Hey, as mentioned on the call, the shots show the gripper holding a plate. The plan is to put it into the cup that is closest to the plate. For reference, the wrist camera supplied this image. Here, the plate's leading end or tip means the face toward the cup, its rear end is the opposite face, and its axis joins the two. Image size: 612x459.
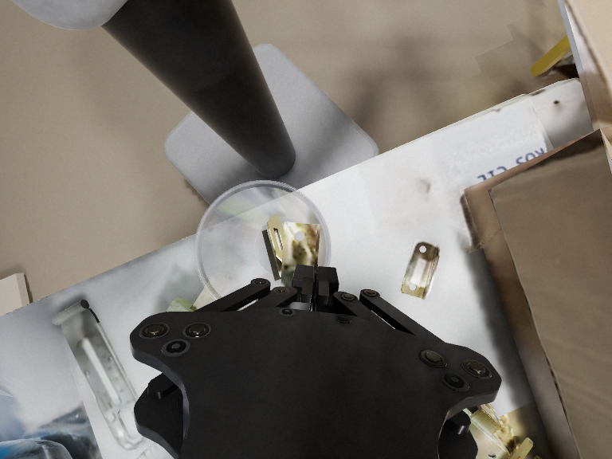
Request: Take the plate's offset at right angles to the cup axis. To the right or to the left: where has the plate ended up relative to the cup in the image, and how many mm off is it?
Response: To the right, 20.2 mm

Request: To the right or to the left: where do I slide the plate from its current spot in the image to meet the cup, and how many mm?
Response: To the left, 20.2 mm

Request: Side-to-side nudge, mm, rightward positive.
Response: -20.2 mm

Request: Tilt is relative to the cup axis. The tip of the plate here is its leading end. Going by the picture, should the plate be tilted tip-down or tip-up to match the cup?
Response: tip-down

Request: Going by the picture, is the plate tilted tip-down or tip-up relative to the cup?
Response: tip-up

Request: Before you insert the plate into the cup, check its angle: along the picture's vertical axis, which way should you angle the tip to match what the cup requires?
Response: Down

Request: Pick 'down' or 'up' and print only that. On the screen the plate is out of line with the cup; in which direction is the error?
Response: down
